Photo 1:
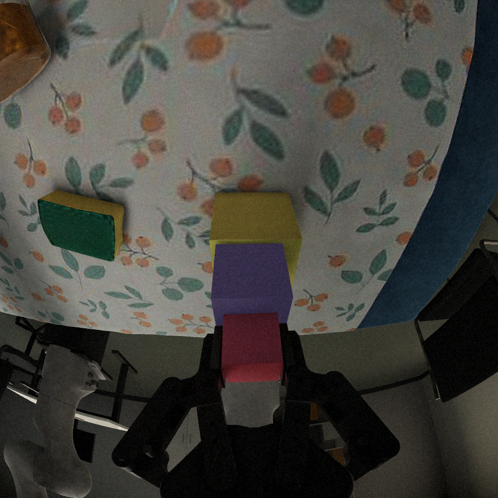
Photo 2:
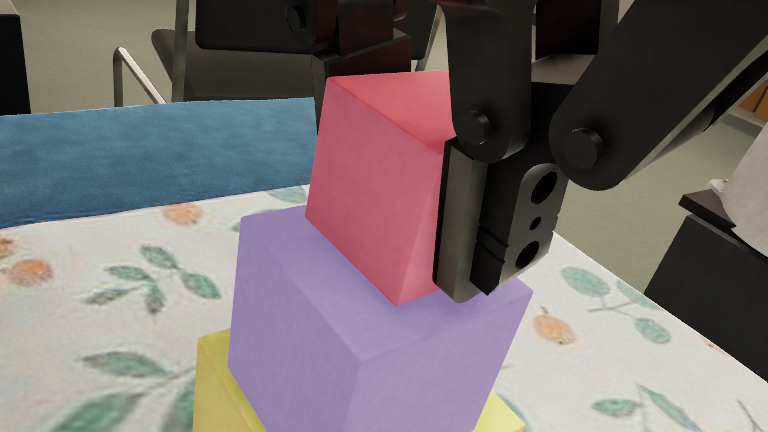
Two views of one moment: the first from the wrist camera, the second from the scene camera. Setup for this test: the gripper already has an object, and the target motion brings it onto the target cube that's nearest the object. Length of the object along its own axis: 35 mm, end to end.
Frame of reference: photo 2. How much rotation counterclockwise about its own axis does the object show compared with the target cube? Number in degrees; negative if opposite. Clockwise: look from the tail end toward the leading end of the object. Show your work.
Across its leading end, its midline runs from [361, 203] to [455, 284]
Matched to the target cube, that would run from [363, 203] to [453, 285]
So it's rolled about 2° counterclockwise
Final answer: 2
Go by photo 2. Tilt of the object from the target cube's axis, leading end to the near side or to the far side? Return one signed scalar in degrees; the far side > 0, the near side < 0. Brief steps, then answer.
Leading end at [405, 241]
30 mm back along its center line: [437, 124]
If it were straight, that would be at [436, 124]
The difference has a component of 0.4 px to the near side
At about 1.74 px/mm, that's 0.4 / 1.74 = 0.2 mm
Its tail end leans asin(0.2 / 30) = 0° that way
Final answer: 0
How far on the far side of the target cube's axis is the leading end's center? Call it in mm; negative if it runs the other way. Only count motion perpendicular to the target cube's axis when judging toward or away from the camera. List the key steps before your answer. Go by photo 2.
Photo 2: leading end at [405, 241], target cube at [386, 253]
Photo 1: leading end at [251, 326], target cube at [251, 320]
Let g be the gap along the axis, d the offset away from photo 2's camera, and s the offset to the right in photo 2
s ≈ 3.4 mm
In photo 2 it looks 3.7 mm out along the axis: 0.83 g + 0.56 d - 0.01 s = 3.7
In photo 1 it looks -0.7 mm across the axis (right is positive): 0.66 d - 0.75 s = -0.7
Solving: g = 2.6 mm, d = 2.8 mm
Final answer: 2.8
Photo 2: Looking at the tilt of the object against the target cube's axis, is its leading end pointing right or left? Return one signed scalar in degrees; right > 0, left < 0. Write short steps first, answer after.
Leading end at [405, 241]
30 mm back along its center line: [437, 124]
If it were straight, that would be at [436, 124]
The difference has a component of 0.4 px right
At about 4.81 px/mm, that's 0.4 / 4.81 = 0.1 mm
Its tail end leans asin(0.1 / 30) = 0° that way
Final answer: 0
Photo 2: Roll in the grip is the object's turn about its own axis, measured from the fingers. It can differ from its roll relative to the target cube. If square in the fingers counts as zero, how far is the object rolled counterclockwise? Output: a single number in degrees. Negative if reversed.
0
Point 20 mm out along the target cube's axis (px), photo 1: [252, 346]
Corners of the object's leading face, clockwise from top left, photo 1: [223, 313], [277, 311], [274, 337], [228, 338]
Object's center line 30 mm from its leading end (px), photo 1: [252, 367]
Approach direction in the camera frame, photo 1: [-0.03, -0.68, 0.74]
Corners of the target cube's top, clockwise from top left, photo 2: [238, 215], [404, 184], [536, 291], [359, 361]
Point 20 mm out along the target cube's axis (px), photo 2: [405, 178]
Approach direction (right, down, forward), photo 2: [-0.20, 0.84, 0.51]
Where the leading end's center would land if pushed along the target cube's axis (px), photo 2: [402, 250]
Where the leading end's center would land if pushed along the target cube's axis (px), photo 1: [250, 323]
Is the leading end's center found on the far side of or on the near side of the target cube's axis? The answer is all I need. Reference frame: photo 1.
Far side
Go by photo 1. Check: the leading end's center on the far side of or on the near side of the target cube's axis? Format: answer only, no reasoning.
Far side
